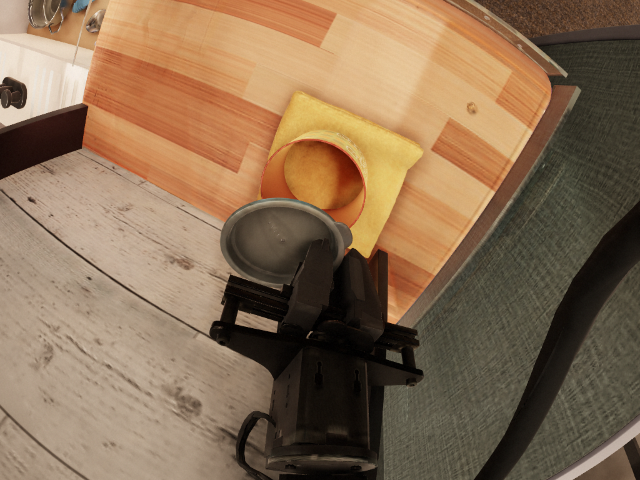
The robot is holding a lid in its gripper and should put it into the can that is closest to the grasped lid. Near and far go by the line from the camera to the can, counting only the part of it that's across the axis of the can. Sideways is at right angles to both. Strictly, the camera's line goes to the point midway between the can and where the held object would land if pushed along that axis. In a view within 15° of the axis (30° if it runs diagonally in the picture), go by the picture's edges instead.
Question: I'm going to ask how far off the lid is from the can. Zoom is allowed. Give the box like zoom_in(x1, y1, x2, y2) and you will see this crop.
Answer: zoom_in(190, 110, 450, 370)
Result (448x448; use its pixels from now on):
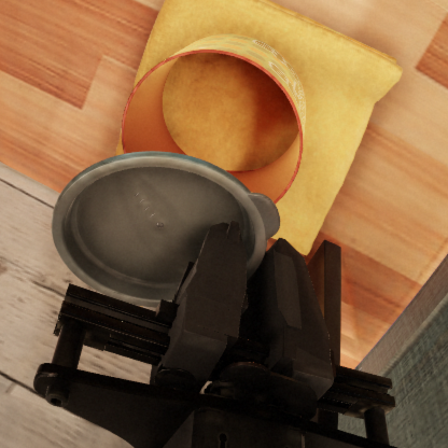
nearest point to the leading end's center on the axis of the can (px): (191, 171)
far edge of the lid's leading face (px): (124, 277)
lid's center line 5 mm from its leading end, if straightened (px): (155, 234)
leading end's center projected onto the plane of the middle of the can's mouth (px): (180, 191)
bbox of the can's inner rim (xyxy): [124, 53, 299, 222]
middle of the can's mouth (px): (209, 141)
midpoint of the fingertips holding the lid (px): (241, 255)
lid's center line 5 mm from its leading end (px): (158, 238)
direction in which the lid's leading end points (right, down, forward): [-0.02, -0.70, 0.72]
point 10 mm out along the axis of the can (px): (203, 150)
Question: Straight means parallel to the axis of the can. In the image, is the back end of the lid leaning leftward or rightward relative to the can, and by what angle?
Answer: Rightward, 18°
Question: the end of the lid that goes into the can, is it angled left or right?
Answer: left
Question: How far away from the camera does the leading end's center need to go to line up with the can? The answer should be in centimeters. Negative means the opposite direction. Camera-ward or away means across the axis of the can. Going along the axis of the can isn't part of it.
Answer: -2.19
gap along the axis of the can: 2.87 cm
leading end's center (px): (159, 227)
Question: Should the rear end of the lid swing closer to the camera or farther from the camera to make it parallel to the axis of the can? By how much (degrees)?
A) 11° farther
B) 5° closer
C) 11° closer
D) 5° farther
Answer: C
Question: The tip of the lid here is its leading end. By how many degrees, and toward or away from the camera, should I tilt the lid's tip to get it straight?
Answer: 11 degrees, away from the camera.
